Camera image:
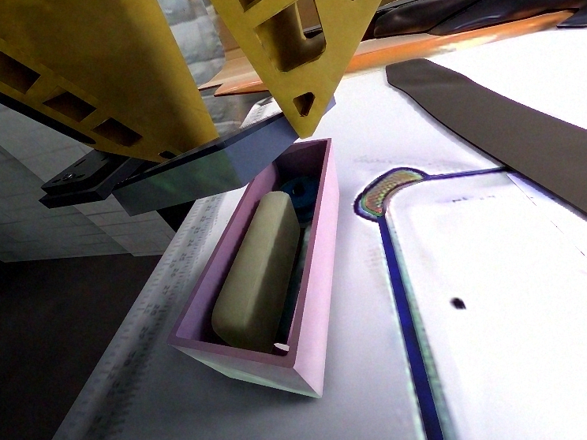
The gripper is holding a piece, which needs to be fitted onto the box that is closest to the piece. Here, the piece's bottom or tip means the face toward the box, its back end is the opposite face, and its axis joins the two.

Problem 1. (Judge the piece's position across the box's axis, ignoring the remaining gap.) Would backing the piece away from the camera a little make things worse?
Yes
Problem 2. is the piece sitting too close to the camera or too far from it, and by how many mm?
too far from the camera, 19 mm
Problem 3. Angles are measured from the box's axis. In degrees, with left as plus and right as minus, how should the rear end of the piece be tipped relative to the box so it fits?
-3°
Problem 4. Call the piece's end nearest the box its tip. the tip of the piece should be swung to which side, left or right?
left
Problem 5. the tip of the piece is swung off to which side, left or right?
right
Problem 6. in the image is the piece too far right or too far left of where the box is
too far right
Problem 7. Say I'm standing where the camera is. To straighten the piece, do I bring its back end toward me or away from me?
Toward
